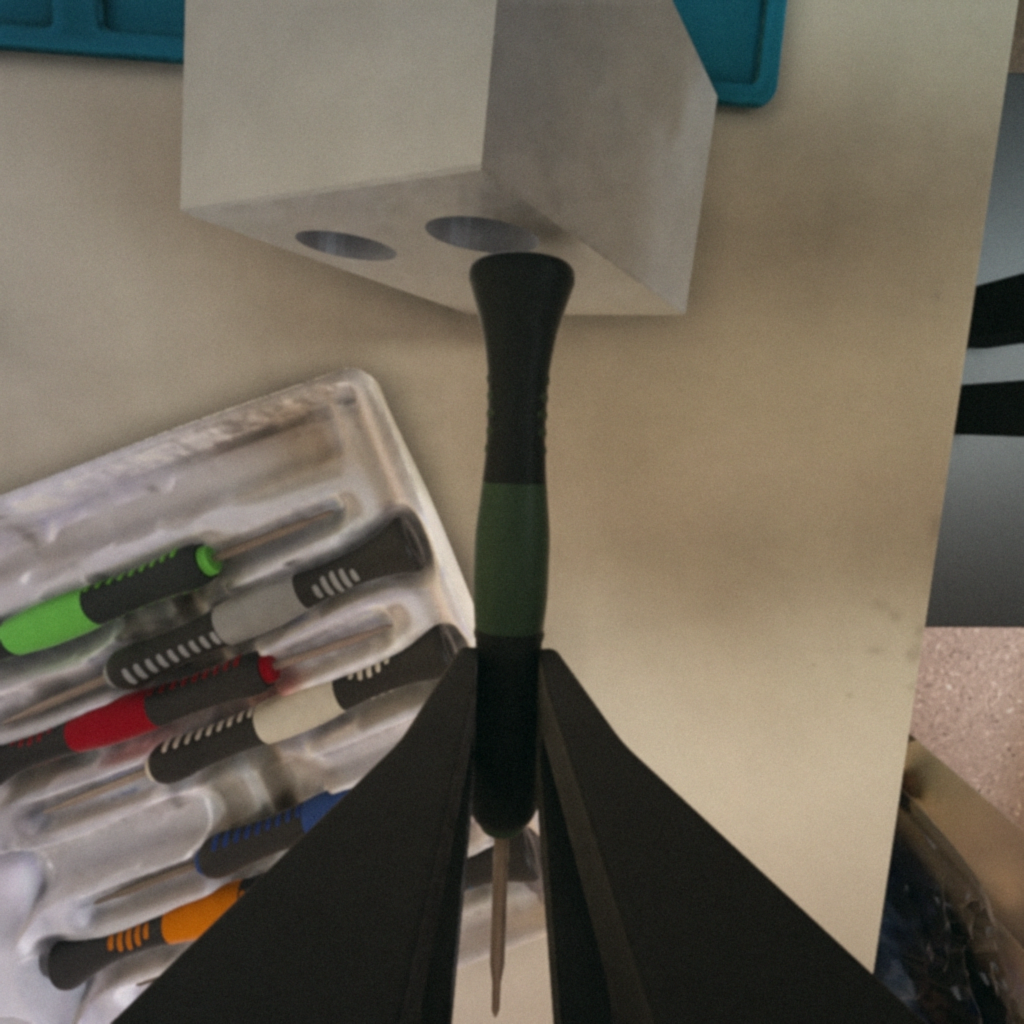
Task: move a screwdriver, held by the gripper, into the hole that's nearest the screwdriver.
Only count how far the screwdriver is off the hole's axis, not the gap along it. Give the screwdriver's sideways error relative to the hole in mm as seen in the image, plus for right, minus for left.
+7.1 mm
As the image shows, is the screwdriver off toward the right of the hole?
Yes
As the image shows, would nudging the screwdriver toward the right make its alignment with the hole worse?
Yes
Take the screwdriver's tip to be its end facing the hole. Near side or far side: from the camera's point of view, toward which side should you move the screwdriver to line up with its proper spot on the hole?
Far side
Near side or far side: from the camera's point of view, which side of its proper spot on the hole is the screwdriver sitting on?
Near side
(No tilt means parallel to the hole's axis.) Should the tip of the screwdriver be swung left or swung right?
It should be swung right.
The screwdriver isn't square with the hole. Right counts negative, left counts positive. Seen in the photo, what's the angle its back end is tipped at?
-4°
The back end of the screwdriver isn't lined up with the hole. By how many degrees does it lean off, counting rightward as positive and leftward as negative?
+4°
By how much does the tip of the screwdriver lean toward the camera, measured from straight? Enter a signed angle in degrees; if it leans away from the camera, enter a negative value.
-3°
